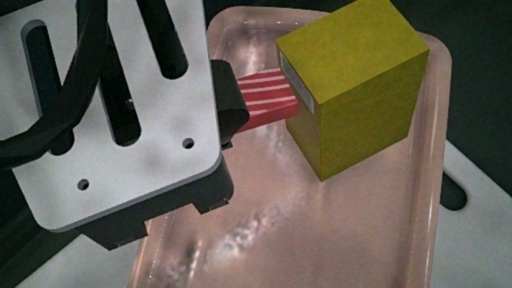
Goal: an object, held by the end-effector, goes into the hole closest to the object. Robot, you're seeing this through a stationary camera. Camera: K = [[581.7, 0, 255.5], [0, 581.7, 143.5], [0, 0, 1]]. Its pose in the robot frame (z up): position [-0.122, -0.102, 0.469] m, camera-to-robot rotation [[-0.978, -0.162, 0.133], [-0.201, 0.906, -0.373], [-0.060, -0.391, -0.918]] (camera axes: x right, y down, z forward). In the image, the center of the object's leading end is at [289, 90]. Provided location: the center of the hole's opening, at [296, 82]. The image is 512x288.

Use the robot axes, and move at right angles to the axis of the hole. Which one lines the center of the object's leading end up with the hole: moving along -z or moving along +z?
-z
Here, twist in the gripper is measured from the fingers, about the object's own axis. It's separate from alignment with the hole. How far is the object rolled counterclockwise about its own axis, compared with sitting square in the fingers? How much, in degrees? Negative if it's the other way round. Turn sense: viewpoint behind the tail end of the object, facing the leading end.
13
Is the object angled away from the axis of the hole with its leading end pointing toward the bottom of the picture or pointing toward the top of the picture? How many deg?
8 degrees down
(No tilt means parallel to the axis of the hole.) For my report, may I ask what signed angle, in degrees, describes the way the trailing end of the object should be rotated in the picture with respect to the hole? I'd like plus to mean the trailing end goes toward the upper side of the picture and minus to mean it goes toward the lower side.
-8°
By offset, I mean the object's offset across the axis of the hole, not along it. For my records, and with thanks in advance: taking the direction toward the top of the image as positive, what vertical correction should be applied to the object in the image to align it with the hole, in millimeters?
+1.5 mm
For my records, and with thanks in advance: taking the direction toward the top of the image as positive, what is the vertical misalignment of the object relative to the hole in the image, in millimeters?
-1.5 mm
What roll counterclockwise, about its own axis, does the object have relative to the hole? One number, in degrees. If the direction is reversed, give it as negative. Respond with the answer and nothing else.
9
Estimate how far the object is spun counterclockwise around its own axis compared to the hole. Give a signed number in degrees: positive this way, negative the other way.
9
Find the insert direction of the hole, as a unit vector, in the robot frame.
[-0.77, -0.63, 0.00]
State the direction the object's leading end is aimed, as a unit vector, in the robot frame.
[-0.85, -0.53, -0.05]
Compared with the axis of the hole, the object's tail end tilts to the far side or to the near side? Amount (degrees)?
0 degrees
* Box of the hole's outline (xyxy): [281, 54, 311, 110]
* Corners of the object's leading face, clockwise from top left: [279, 65], [299, 101], [299, 115], [280, 79]
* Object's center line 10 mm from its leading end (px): [268, 96]
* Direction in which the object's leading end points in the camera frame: [0.94, -0.32, 0.13]
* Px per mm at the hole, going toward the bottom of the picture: 2.2
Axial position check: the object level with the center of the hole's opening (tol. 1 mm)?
No
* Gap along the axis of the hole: 0.0056 m
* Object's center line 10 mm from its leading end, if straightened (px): [269, 99]
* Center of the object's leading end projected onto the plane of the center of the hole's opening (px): [300, 84]
